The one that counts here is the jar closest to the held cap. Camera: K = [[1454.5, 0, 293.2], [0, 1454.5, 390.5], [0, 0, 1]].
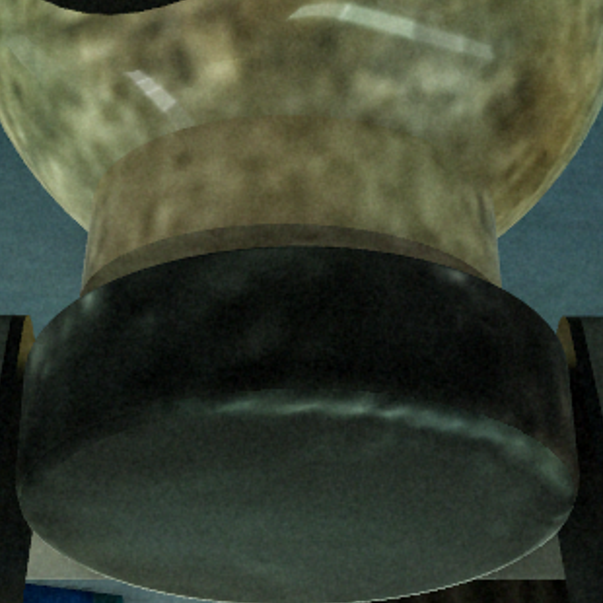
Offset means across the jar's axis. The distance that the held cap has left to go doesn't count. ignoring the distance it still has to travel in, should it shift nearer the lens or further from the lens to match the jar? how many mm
further from the lens, 7 mm
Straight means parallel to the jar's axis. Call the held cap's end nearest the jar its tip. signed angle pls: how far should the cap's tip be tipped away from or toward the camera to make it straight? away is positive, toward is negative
-6.7°
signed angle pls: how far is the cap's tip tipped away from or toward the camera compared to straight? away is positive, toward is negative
+6.7°
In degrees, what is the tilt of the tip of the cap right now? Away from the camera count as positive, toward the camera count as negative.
+6.7°
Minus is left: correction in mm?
-1 mm
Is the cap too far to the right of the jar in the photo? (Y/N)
Y
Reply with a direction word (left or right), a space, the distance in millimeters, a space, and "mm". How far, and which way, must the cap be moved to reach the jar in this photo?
left 1 mm
